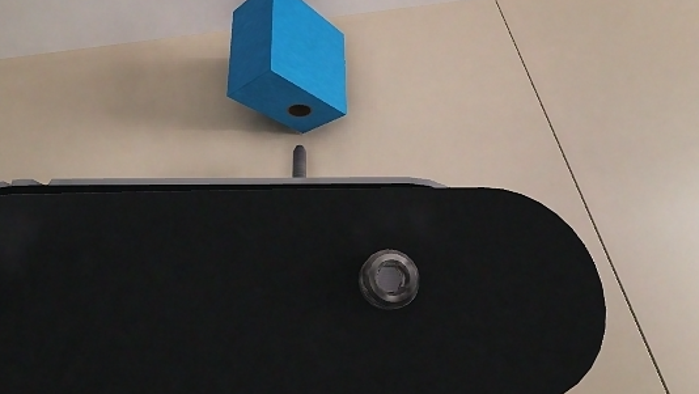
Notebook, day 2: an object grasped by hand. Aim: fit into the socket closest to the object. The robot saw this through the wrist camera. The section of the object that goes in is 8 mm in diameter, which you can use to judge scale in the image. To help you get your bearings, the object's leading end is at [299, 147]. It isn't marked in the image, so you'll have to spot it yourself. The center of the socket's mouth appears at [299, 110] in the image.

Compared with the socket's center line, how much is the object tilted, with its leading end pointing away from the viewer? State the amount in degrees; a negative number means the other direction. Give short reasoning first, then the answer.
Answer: If it were straight, the object would be seen about 65° from end-on
It's seen about 51° from end-on
Its back end leans 65 - 51 = 14° toward the viewer, so its leading end points away from the viewer
Answer: 14

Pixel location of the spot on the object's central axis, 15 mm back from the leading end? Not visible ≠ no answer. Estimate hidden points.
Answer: [299, 167]

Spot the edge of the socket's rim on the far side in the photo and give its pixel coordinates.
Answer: [299, 116]

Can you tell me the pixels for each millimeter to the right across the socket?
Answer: 1.7

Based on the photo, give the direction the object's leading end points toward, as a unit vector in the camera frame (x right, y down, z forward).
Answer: [0.00, -0.84, 0.54]

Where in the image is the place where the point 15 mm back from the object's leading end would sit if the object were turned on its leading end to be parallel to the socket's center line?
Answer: [299, 170]

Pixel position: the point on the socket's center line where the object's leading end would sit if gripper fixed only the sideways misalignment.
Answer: [299, 145]

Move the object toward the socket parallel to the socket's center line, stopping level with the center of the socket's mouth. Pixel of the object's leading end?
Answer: [299, 113]
